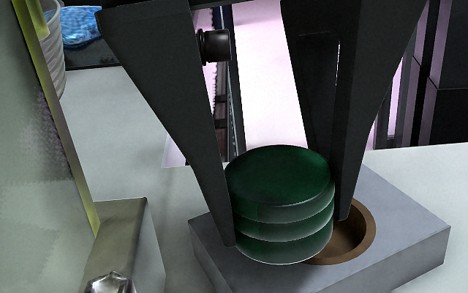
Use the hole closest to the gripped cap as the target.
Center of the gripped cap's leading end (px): (279, 227)
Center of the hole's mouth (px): (317, 223)
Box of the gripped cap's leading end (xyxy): [229, 195, 332, 265]
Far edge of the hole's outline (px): (315, 193)
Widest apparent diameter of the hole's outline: 96 px
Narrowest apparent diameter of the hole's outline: 64 px
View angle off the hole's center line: 48°
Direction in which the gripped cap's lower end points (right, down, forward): [0.09, 0.85, 0.52]
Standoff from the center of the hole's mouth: 14.3 mm
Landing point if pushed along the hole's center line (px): (281, 258)
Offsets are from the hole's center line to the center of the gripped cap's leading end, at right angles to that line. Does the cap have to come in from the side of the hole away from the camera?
No
